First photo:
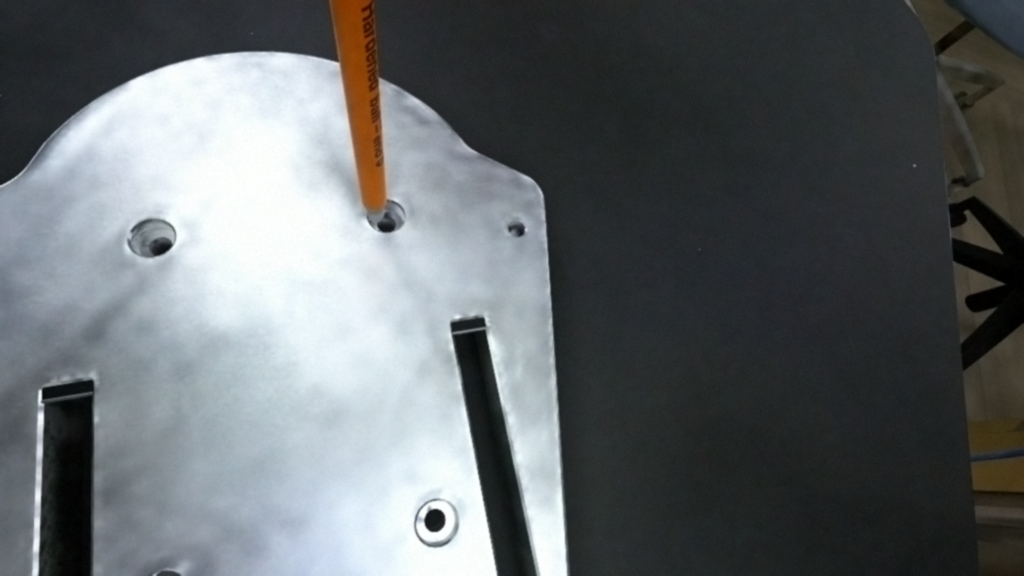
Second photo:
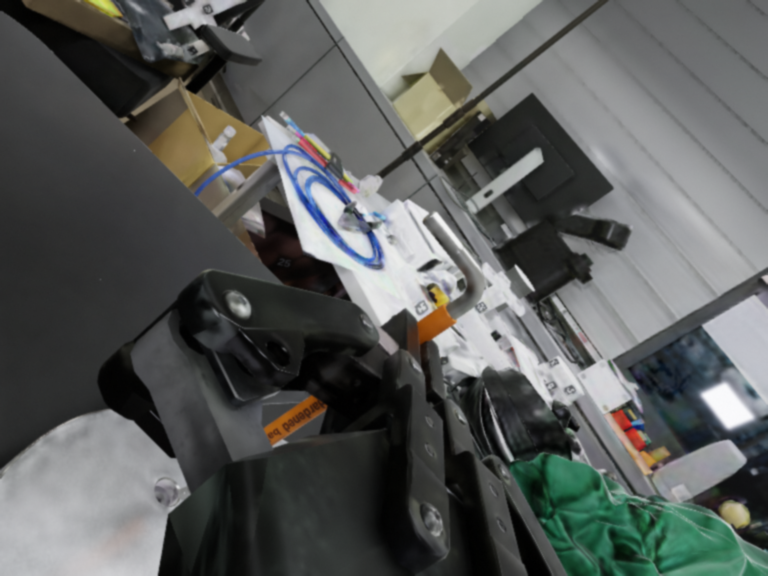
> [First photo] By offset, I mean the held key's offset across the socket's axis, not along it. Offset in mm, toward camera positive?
3.2 mm

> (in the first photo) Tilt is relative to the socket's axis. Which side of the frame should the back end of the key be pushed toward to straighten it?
Right

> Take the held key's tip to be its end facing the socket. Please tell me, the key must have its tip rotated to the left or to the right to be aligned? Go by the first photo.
To the left.

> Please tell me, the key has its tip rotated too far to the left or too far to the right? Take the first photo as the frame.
Too far to the right.

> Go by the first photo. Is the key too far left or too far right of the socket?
left

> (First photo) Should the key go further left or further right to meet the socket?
right

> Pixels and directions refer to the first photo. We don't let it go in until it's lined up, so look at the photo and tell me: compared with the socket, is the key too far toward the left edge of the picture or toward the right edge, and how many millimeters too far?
Toward the left edge, 3.4 mm
